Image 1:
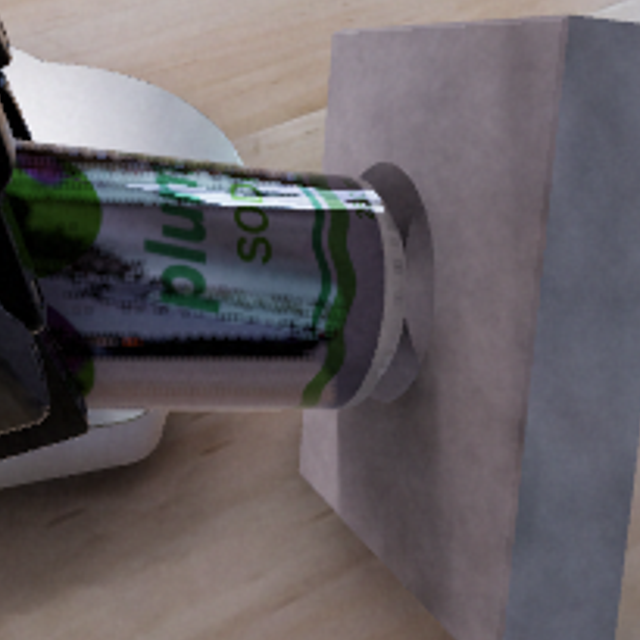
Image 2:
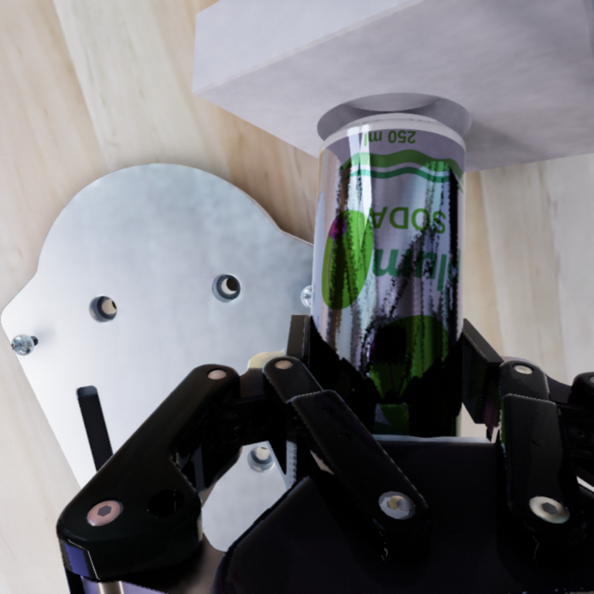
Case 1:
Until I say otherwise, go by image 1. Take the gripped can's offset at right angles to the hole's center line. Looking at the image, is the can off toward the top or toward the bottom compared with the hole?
It's off toward the bottom of the image.
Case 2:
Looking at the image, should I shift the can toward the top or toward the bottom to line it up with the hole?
Shift it toward the top of the image.
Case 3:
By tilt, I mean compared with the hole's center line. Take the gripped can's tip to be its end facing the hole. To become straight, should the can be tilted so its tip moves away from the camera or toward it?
It should be tilted so its tip moves toward the camera.
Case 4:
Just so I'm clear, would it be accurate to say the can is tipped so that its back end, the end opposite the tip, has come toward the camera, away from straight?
Yes
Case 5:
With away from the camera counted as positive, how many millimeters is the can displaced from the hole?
3 mm
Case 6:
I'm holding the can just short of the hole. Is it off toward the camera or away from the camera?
It's off away from the camera.
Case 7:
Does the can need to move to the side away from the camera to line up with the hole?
No
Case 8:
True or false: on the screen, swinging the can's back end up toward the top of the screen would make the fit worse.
True
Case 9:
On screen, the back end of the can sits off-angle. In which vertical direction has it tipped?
Up
